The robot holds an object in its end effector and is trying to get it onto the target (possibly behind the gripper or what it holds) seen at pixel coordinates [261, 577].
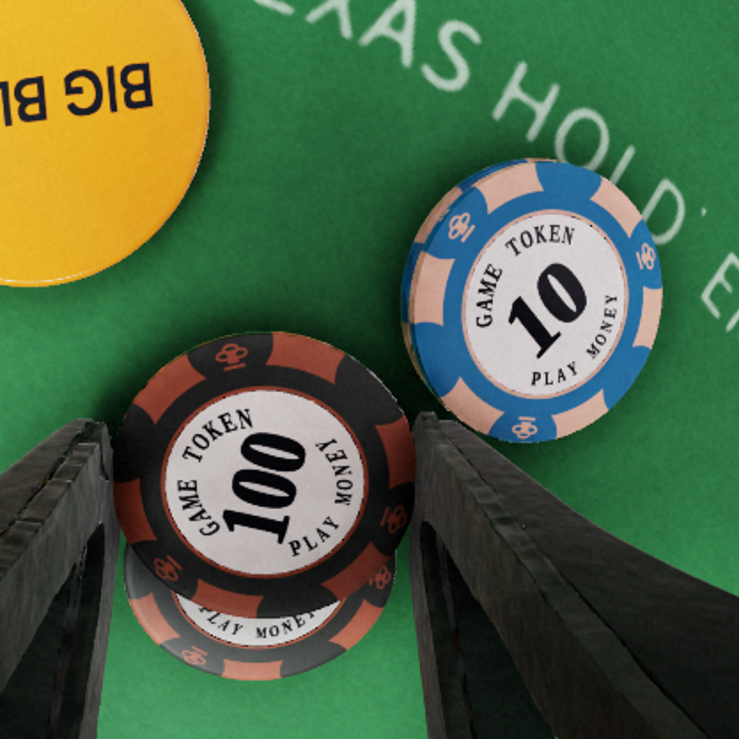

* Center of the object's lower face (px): x=264, y=478
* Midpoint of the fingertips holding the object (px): x=264, y=462
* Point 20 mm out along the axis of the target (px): x=274, y=656
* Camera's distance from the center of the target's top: 11.0 cm
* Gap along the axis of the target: 4 mm
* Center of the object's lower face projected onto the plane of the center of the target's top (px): x=262, y=468

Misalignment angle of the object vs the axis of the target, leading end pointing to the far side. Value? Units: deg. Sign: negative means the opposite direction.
6

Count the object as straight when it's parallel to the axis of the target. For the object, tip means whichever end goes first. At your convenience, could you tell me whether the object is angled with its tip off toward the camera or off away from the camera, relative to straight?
Away

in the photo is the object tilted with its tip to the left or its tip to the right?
right

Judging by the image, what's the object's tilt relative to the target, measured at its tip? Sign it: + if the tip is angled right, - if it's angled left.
4°

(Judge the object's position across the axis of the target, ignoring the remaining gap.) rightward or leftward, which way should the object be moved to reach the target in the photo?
leftward

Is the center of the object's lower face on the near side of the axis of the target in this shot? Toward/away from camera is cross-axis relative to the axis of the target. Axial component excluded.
Yes
